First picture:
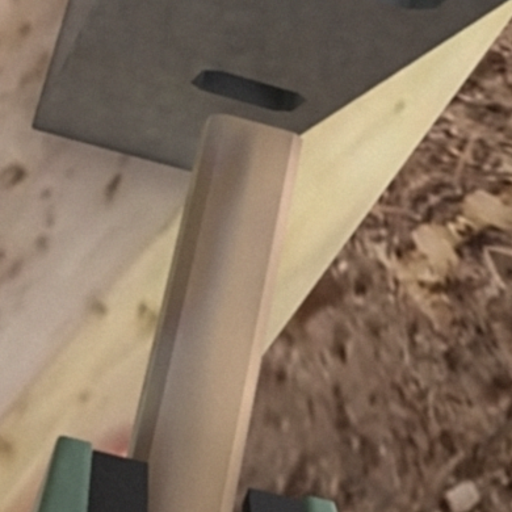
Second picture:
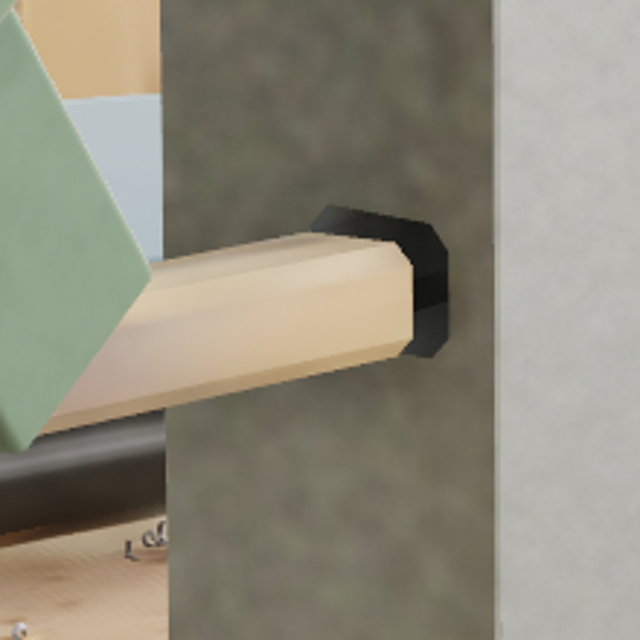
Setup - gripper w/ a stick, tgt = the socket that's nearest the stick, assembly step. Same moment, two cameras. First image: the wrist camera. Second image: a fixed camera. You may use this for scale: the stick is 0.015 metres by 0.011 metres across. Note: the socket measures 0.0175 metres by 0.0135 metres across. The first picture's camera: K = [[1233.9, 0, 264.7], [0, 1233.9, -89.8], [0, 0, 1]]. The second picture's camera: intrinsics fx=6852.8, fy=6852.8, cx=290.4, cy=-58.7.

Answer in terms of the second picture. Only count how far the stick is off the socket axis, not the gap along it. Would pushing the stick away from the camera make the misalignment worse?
No
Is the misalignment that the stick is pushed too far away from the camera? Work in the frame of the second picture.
No
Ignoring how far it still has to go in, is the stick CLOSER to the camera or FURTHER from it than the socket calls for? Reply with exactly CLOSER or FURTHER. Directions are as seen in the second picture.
CLOSER
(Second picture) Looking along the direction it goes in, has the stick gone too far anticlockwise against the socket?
Yes
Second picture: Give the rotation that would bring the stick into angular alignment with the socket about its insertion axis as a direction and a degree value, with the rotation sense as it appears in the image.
clockwise 3 deg
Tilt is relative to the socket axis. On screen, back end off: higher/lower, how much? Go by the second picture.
Higher, 3°
